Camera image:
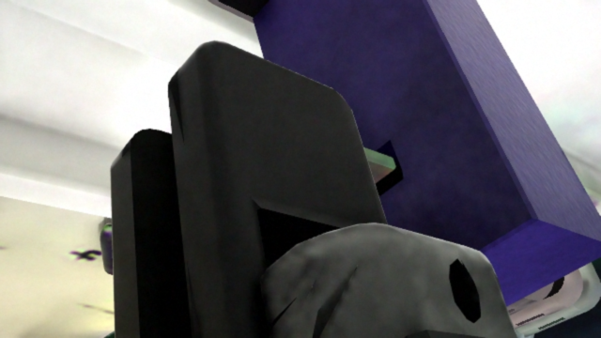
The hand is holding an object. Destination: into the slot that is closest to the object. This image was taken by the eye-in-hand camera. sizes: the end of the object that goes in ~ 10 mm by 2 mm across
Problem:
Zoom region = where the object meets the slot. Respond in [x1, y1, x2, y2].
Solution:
[310, 40, 560, 290]
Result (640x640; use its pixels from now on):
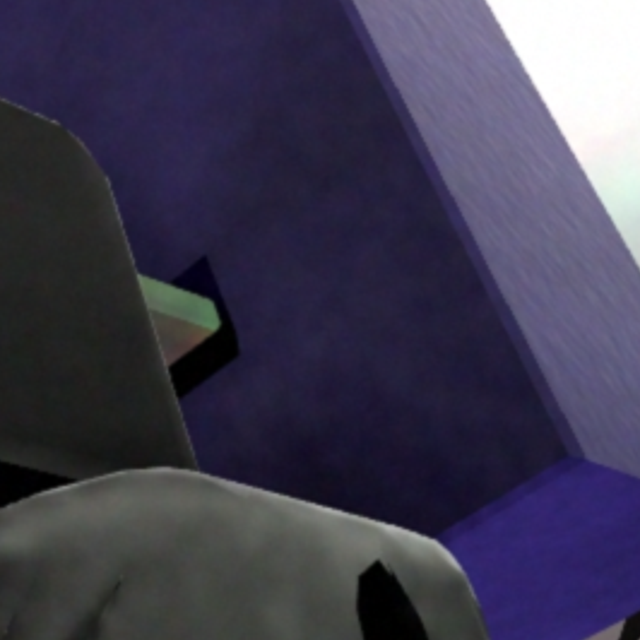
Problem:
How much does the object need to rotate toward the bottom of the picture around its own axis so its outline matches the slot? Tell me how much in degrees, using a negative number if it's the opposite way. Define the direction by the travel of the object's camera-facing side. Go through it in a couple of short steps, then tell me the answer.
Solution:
Across its leading end, its midline runs from [149, 348] to [158, 377]
Matched to the slot, that would run from [148, 348] to [159, 377]
So it's rolled about 1° toward the bottom of the picture
Answer: -1
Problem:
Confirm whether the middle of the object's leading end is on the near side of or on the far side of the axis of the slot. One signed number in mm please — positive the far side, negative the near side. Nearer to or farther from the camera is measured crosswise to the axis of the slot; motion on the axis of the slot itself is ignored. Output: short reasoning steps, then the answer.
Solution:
Leading end at [153, 362], slot at [134, 371]
Gap along the axis ≈ 5.0 mm
Pushed straight in, it lands at [210, 381]
Its miss has a component of 75.7 px to the near side
Scale that way ≈ 12.34 px/mm
Offset = 75.7 / 12.34 = 6.1 mm
Answer: -6.1
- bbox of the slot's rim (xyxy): [37, 254, 244, 483]
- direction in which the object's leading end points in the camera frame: [0.74, 0.22, 0.63]
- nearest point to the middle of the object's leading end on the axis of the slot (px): [77, 353]
